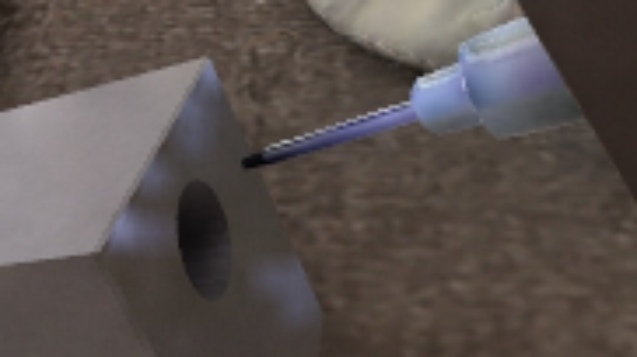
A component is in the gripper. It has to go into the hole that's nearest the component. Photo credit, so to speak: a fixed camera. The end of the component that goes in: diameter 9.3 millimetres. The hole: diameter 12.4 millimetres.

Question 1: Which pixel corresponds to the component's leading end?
(242, 164)
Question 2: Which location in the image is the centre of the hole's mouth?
(205, 238)
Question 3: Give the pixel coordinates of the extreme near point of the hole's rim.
(178, 245)
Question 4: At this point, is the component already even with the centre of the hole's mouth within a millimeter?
no
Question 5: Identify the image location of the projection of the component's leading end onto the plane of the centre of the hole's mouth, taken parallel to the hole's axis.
(195, 173)
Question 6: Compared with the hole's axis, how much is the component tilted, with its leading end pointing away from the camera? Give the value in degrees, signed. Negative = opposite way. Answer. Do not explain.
8
